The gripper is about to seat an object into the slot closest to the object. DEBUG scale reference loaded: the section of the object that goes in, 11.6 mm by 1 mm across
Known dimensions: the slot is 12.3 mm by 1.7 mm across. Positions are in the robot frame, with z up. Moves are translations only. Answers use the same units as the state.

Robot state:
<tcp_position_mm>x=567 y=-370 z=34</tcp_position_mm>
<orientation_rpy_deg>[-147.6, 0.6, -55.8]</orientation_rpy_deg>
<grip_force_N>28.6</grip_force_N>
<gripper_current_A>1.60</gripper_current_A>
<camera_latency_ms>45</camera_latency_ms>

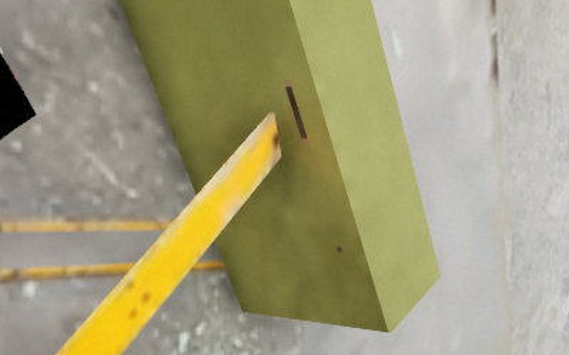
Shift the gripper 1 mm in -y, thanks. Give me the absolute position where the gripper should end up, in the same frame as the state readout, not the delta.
x=567 y=-371 z=34
